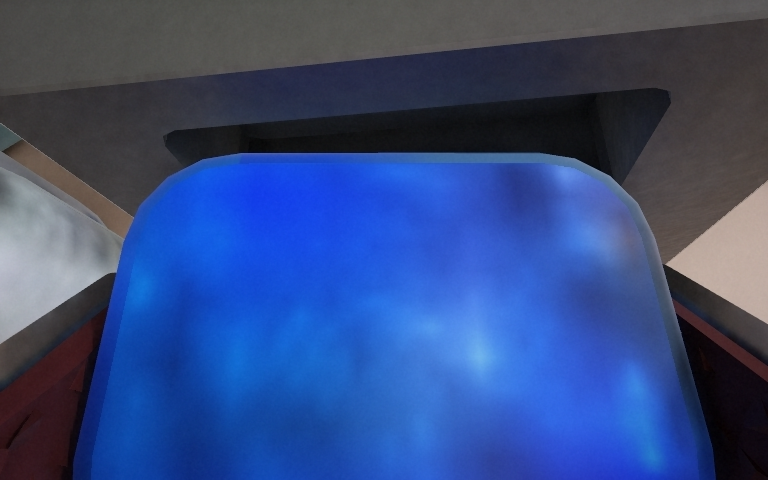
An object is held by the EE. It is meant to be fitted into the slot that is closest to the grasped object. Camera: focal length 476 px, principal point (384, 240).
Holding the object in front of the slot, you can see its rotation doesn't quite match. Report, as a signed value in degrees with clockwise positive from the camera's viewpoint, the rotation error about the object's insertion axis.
+8 degrees
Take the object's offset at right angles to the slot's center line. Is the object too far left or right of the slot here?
left
